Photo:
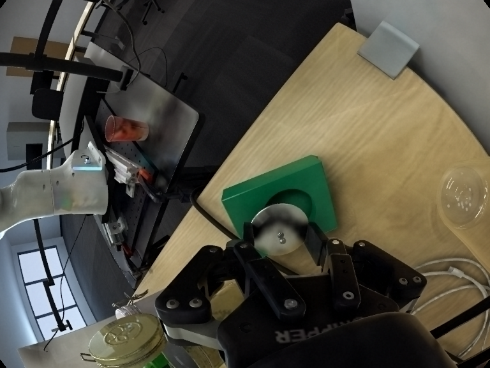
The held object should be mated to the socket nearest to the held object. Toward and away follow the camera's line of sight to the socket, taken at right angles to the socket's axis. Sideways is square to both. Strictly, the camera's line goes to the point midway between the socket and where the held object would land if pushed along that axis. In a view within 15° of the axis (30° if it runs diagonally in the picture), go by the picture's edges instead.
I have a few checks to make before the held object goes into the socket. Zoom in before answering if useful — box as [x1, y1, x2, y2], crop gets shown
[190, 150, 340, 300]
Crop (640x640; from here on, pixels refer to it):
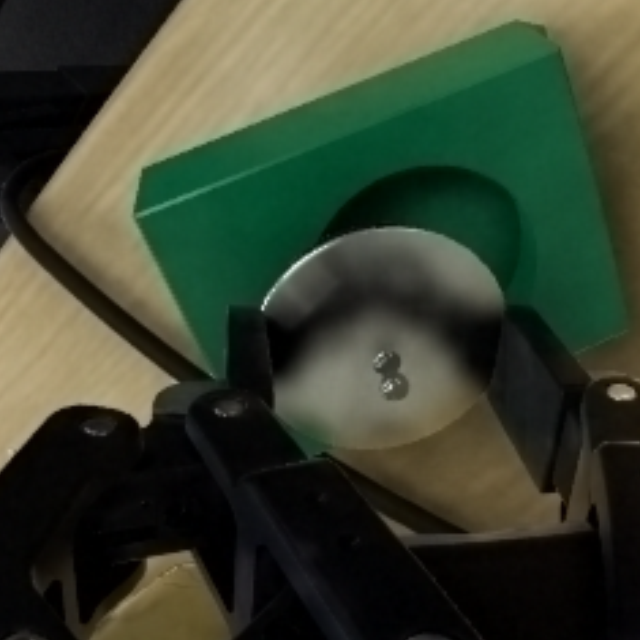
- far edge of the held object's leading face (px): [411, 409]
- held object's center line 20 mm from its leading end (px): [393, 381]
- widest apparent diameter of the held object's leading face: 227 px
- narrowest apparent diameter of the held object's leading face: 191 px
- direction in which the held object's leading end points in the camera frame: [-0.02, -0.32, 0.95]
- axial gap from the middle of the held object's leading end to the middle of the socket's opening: 24.5 mm
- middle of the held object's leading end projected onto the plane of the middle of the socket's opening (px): [357, 271]
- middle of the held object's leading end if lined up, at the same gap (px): [452, 330]
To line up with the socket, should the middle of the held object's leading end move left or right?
right
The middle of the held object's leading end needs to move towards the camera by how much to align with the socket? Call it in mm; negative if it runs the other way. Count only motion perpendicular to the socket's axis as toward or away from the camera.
-8.1
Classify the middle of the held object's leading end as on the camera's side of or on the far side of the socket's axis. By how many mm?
camera's side, 8.1 mm
